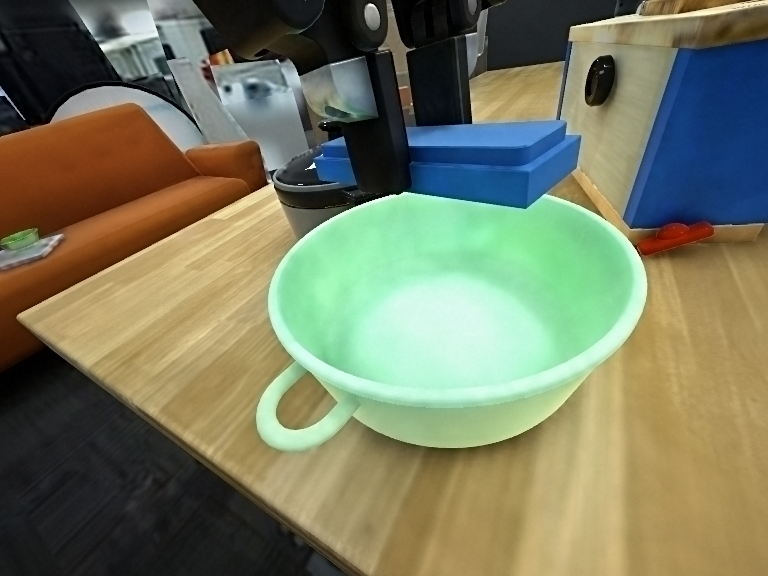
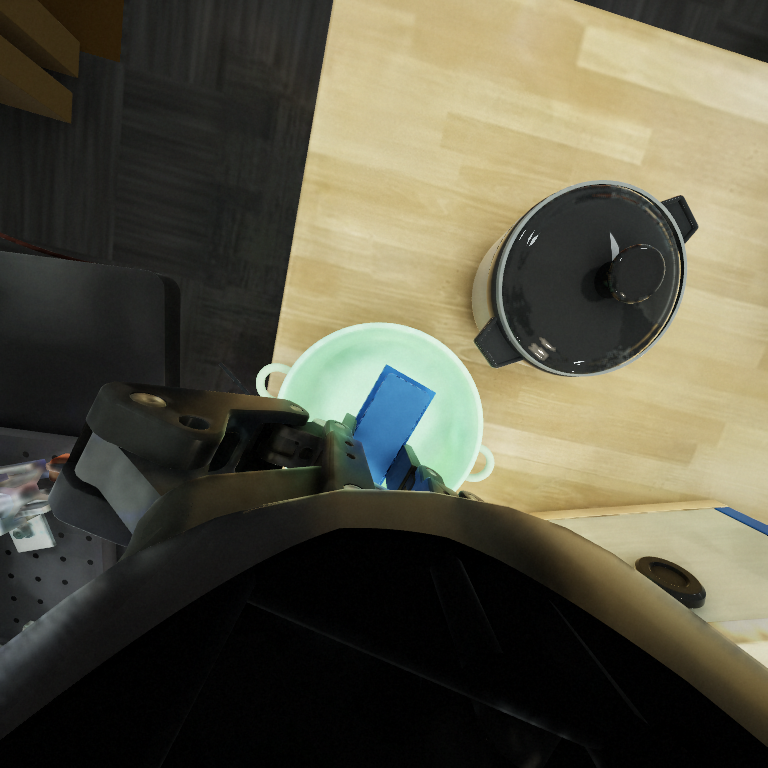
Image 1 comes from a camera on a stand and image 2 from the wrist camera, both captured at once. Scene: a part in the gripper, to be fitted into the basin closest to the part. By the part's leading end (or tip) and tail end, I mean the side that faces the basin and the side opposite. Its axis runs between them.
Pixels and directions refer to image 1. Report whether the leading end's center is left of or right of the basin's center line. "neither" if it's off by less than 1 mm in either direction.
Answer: left
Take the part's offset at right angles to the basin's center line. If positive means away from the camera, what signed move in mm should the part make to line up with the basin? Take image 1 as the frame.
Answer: +5.2 mm
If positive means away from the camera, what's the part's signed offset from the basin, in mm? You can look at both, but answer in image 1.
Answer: -5.2 mm
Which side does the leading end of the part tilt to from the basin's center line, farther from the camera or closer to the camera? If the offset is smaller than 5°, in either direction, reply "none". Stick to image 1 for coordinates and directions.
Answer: none
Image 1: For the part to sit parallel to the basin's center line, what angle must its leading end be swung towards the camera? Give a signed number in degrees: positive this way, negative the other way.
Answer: -2
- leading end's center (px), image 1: (422, 175)
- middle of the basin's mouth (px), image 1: (435, 249)
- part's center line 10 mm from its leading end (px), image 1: (418, 147)
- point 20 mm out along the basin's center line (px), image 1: (432, 208)
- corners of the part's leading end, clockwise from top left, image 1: (319, 180), (370, 158), (577, 168), (526, 209)
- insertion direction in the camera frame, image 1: [0.15, 0.79, 0.60]
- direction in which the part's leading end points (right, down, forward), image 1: [0.19, 0.80, 0.57]
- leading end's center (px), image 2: (369, 446)
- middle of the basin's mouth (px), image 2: (379, 429)
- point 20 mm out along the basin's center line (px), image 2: (378, 439)
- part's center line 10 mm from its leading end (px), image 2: (368, 452)
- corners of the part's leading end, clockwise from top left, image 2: (386, 363), (432, 390), (353, 523), (307, 500)
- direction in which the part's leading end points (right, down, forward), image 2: [-0.04, -0.11, 0.99]
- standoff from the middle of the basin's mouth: 35.9 mm
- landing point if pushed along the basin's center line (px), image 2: (371, 427)
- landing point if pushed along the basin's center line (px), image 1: (428, 256)
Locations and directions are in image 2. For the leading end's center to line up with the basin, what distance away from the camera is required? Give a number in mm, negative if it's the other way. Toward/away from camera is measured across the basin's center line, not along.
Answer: +1.8
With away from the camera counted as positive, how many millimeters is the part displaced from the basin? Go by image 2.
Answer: -1.8 mm
